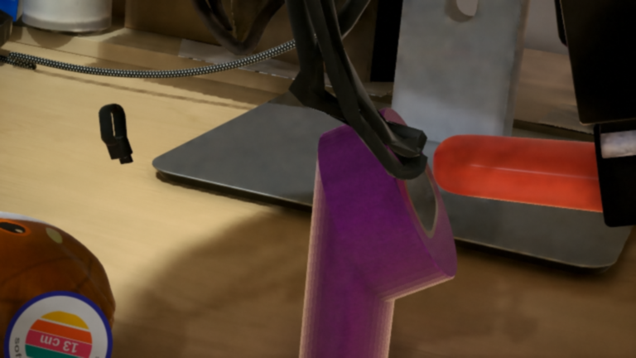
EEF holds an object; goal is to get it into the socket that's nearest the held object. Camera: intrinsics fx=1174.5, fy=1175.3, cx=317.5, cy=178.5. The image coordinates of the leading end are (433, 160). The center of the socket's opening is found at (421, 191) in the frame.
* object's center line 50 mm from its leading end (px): (569, 173)
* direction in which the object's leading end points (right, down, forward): [-0.97, -0.10, 0.21]
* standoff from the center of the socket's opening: 4.3 mm
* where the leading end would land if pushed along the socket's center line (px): (423, 165)
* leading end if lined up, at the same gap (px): (432, 187)
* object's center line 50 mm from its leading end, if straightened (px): (560, 111)
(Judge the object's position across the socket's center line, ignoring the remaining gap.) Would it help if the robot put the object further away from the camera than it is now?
No
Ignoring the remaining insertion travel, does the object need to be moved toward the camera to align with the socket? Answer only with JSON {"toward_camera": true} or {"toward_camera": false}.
{"toward_camera": true}
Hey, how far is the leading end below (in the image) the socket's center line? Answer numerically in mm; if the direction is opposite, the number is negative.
-8.9
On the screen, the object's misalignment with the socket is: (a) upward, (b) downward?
(a) upward
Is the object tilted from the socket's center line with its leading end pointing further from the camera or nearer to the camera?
nearer
